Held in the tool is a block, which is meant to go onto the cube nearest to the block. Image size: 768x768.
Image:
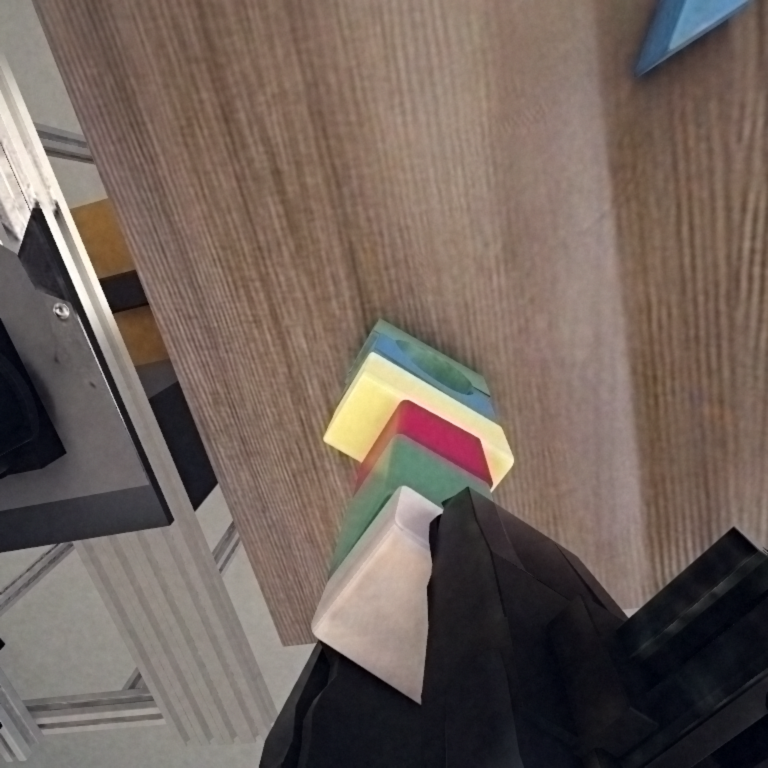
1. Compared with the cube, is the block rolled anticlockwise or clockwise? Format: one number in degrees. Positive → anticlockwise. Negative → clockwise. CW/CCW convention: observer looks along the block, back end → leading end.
-2
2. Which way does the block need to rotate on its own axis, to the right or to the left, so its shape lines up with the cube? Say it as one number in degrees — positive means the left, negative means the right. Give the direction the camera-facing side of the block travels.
2
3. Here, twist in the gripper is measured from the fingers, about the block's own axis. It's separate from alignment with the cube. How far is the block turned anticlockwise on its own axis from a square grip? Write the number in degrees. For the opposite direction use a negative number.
1
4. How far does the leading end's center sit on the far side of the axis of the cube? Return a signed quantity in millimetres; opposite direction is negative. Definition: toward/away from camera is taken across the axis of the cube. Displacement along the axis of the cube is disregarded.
-3
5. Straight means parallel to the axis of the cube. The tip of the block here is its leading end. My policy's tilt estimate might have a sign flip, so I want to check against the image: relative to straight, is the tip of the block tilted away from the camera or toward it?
The tip is tilted away from the camera.
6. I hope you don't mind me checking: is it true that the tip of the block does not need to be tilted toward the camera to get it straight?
No
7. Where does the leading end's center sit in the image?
[425, 572]
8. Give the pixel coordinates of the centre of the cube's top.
[414, 572]
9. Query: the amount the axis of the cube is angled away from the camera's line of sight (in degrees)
41°
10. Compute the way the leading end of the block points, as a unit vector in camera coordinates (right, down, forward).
[0.15, -0.26, 0.95]
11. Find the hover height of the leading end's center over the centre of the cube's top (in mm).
3 mm
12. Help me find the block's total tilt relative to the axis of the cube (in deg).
5°
